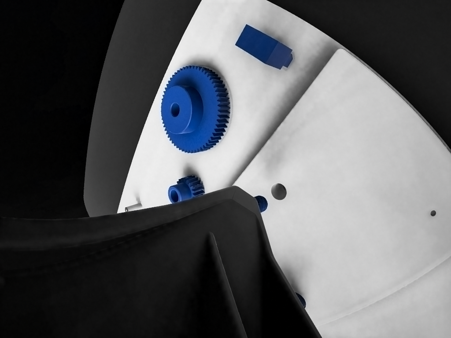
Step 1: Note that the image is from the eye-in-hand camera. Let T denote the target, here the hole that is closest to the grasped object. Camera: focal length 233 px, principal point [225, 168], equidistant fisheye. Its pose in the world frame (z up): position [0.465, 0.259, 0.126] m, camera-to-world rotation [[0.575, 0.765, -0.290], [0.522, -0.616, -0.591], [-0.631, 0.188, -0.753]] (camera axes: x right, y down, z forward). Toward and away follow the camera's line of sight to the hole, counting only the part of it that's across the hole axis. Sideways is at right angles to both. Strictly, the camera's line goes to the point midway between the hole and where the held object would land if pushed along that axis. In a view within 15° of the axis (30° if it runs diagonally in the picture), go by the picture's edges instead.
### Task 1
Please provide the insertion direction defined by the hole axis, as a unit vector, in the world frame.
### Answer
[0.00, 0.00, -1.00]

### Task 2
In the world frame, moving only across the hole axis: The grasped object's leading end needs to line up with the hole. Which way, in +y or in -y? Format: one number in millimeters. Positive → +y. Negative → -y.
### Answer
3

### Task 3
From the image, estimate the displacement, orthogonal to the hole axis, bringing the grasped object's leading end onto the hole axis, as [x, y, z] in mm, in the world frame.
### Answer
[0.1, 3.4, 0.0]

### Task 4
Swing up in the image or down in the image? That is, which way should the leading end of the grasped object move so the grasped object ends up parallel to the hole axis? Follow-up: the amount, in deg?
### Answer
Unclear from this view: somewhere between 29° up and 0°. A closer look or another angle would help.

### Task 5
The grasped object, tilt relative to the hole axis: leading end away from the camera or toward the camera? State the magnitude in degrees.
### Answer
Hard to tell from this view: probably between 5° away and 34° away. I'd look again from closer, or from another side.

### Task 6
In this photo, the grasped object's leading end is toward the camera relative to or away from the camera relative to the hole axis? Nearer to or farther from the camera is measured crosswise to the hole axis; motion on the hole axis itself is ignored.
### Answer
away

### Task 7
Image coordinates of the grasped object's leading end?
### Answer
[259, 203]

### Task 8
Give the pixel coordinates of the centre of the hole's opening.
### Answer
[278, 191]

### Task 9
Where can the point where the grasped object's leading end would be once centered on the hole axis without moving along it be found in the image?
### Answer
[264, 200]

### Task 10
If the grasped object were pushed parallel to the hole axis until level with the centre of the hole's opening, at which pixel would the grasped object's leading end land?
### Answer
[274, 195]
